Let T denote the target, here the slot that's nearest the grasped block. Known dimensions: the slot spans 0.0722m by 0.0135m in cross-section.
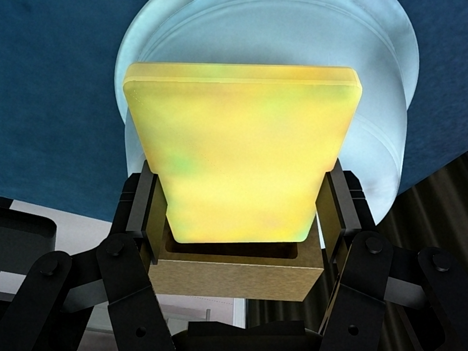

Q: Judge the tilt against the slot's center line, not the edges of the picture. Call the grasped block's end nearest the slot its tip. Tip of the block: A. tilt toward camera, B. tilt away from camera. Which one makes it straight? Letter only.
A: A
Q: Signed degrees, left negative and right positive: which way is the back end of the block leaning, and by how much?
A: -3°
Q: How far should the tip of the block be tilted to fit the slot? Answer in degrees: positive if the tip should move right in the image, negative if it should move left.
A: -3°
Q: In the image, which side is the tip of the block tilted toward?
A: Right
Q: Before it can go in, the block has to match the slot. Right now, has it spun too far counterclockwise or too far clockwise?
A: counterclockwise
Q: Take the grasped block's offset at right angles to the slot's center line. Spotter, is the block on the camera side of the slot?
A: No
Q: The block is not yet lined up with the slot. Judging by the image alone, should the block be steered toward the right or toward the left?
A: Toward the left
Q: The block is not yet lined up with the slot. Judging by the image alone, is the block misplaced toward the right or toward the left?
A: Toward the right
